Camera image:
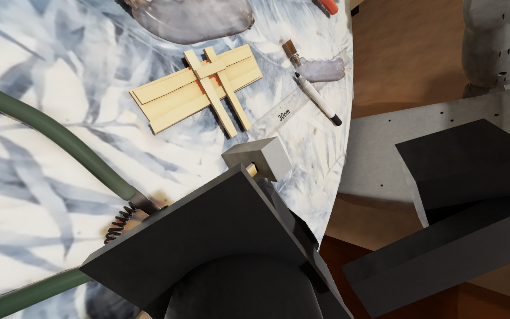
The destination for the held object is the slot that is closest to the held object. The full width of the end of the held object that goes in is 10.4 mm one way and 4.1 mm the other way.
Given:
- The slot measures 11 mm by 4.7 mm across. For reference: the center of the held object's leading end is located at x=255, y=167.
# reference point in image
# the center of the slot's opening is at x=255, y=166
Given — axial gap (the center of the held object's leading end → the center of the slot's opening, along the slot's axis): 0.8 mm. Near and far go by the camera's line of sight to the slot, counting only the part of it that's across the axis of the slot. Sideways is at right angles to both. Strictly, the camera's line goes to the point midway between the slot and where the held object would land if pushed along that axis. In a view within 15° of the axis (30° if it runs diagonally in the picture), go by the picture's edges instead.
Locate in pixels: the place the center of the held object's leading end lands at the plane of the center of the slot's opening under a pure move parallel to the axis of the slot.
x=255, y=167
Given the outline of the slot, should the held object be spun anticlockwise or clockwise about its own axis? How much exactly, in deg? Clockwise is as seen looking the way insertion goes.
Unclear from this view: somewhere between 9.0 deg anticlockwise and 51.0 deg anticlockwise. I'd look again from closer, or from another side.
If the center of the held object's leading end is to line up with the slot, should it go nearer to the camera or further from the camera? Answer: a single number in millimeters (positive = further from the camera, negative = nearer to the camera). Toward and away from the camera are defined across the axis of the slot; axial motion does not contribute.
+0.1
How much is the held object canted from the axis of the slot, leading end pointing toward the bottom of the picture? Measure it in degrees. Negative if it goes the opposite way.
-3.5
